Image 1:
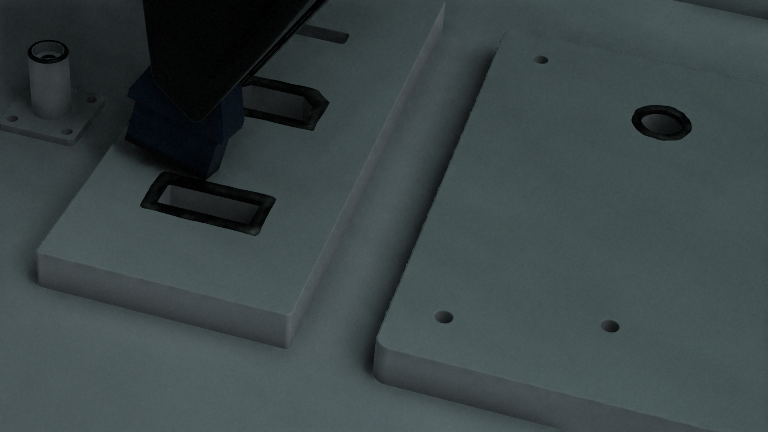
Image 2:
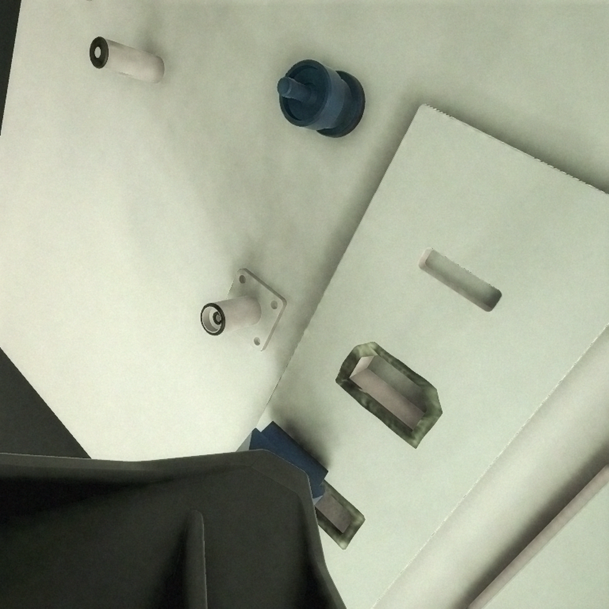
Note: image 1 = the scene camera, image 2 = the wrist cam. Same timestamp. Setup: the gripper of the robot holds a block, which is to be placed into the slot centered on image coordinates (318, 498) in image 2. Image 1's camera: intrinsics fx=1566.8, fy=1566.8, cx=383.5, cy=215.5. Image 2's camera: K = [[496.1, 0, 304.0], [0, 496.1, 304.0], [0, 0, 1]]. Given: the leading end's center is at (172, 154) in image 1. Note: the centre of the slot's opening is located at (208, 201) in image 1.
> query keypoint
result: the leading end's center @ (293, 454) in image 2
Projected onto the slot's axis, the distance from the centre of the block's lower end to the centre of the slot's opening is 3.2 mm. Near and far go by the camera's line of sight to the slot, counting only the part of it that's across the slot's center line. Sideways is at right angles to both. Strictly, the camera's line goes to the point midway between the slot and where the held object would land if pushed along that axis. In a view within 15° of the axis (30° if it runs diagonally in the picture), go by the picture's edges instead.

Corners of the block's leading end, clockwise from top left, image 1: (124, 139), (140, 127), (219, 168), (204, 181)
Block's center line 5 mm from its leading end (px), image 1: (178, 133)
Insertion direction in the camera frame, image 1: [-0.08, 0.78, 0.63]
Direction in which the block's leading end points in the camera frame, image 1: [-0.32, 0.80, 0.51]
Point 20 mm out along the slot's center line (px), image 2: (269, 541)
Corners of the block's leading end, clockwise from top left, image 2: (272, 420), (328, 471), (313, 488), (258, 438)
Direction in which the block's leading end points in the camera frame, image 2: [0.31, -0.13, 0.94]
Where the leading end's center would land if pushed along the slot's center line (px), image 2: (300, 449)
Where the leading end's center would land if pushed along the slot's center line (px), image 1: (172, 167)

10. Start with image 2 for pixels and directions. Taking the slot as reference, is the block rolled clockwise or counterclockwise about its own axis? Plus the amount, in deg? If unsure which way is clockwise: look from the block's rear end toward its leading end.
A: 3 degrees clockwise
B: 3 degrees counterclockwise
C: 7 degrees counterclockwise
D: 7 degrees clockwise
D

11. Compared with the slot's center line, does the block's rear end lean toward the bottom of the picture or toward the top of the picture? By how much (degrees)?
Down, 9 degrees

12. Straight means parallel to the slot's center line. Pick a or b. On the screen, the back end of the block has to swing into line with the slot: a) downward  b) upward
b

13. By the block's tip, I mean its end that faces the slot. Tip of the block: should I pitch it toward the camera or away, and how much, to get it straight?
Toward, 12°
